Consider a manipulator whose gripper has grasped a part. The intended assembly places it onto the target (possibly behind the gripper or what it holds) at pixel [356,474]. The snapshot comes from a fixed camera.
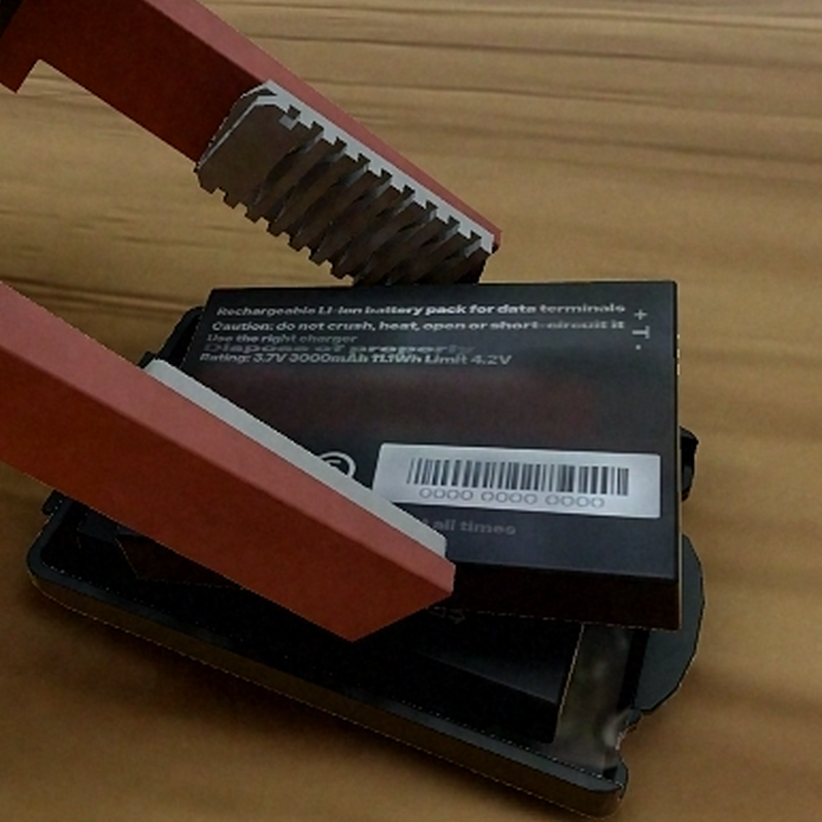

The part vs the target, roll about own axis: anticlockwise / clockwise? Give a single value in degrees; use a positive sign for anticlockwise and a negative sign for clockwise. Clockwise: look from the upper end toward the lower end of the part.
9
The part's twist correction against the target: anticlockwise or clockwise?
The twist correction is clockwise.
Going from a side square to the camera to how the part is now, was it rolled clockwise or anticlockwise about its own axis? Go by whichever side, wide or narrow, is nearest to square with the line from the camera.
clockwise
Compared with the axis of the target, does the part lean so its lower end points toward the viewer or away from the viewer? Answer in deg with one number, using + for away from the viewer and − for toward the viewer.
-1
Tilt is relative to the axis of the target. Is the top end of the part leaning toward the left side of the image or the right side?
Left side
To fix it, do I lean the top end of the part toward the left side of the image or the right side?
Right side
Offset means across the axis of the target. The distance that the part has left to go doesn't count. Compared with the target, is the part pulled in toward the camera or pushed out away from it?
Pulled in
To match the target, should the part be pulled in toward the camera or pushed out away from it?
Pushed out
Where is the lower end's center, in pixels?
(411, 454)
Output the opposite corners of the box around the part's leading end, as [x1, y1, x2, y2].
[136, 330, 681, 635]
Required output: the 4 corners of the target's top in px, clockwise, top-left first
(212, 307), (640, 416), (561, 712), (69, 533)
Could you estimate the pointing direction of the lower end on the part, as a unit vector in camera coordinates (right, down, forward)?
[0.30, 0.74, 0.61]
